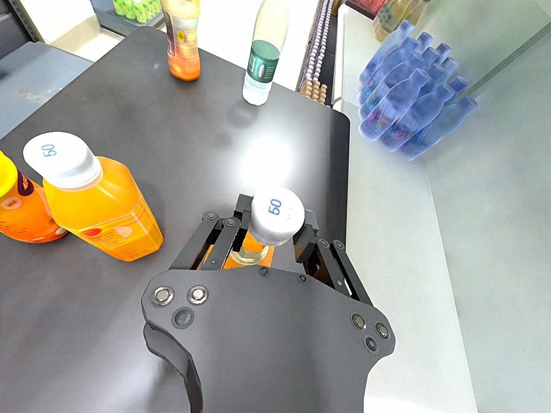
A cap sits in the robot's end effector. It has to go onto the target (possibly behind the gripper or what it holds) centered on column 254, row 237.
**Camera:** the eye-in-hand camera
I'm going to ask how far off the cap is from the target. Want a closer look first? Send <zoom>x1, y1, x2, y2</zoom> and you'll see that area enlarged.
<zoom>220, 190, 320, 290</zoom>
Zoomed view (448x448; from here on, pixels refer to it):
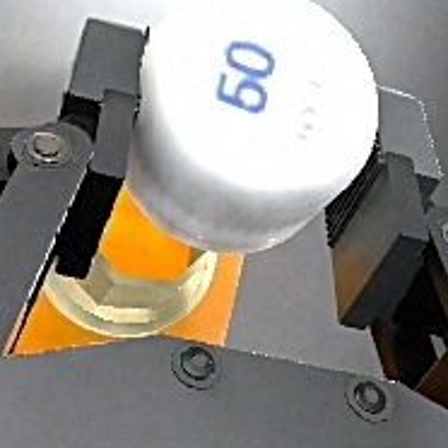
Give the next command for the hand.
Move the cap 4.8 mm left and 2.7 mm down in the image. Then push it straight on.
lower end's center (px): (224, 145)
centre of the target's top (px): (152, 212)
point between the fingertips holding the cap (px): (240, 89)
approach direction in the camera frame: [-0.30, 0.42, 0.86]
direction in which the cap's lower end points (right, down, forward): [-0.30, 0.44, 0.85]
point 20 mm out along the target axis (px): (181, 173)
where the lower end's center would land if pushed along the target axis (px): (180, 200)
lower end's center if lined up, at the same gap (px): (191, 159)
